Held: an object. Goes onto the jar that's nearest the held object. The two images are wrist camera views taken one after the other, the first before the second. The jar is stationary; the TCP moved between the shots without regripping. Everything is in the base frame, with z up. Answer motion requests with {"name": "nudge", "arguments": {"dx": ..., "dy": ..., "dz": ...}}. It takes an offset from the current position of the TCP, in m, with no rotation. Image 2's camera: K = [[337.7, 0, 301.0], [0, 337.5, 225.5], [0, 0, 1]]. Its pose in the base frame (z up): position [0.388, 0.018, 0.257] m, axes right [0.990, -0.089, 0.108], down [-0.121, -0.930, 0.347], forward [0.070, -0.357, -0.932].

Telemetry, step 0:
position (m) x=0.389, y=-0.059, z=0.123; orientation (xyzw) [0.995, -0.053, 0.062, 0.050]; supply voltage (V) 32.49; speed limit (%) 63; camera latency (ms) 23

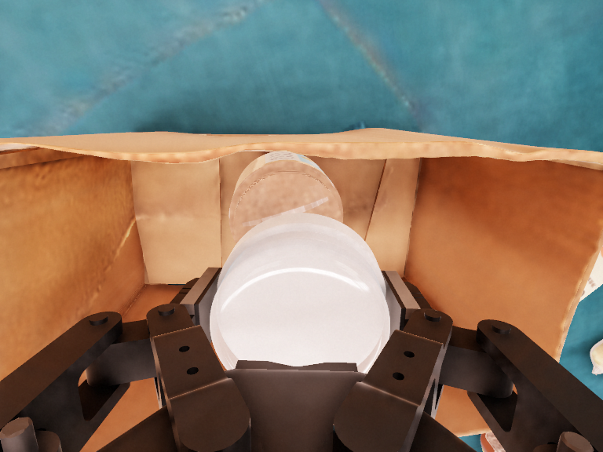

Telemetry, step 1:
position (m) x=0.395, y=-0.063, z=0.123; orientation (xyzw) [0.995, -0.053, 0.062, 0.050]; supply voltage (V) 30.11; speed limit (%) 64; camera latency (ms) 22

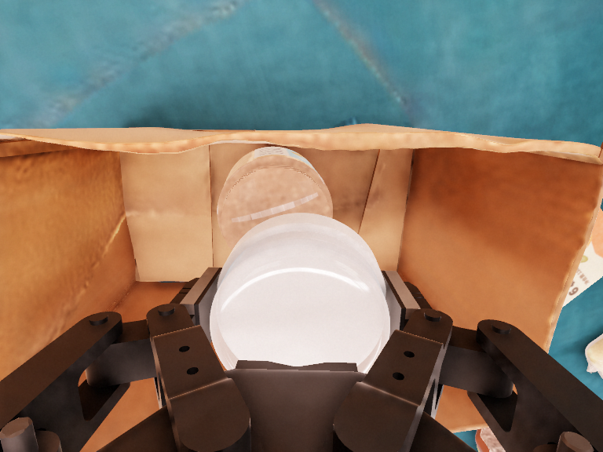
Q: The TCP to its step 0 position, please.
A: {"name": "nudge", "arguments": {"dx": -0.006, "dy": 0.004, "dz": 0.000}}
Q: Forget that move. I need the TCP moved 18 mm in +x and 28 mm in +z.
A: {"name": "nudge", "arguments": {"dx": 0.018, "dy": 0.000, "dz": 0.028}}
